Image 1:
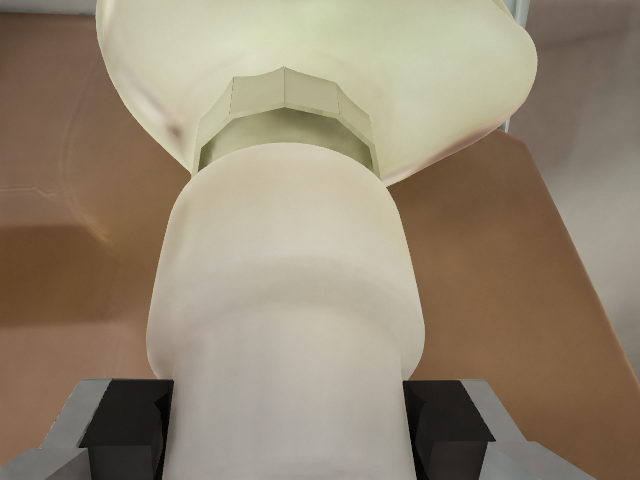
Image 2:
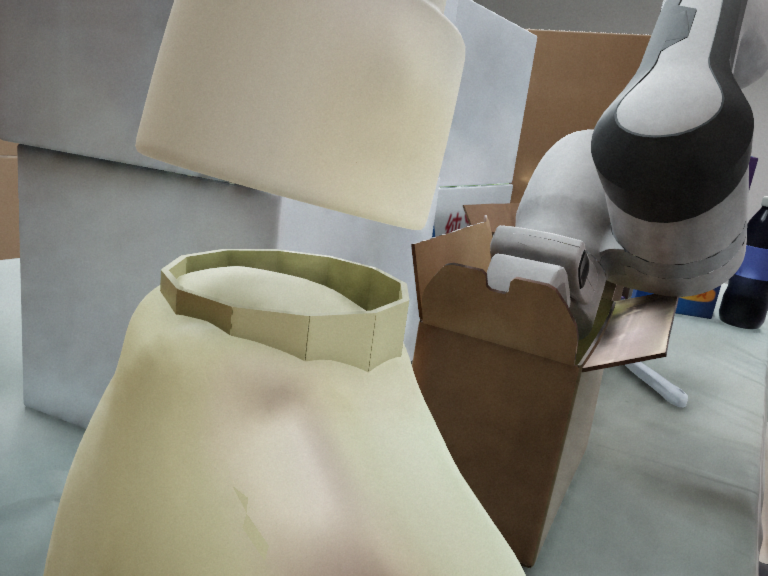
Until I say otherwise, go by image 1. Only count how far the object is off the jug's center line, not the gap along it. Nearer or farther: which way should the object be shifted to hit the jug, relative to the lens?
Nearer
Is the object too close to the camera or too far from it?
Too far
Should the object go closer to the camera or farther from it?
Closer
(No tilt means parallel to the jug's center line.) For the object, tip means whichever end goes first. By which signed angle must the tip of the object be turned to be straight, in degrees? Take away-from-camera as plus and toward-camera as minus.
-11°
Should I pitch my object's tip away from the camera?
No.
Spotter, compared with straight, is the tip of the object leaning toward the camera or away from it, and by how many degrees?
Away from the camera, 11°
